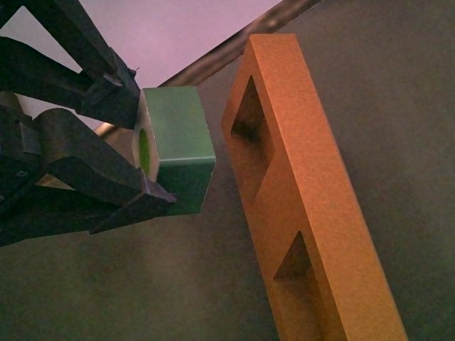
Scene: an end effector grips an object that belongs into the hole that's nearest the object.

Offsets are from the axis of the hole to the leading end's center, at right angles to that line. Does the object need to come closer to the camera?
Yes.

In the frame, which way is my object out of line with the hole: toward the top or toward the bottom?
bottom
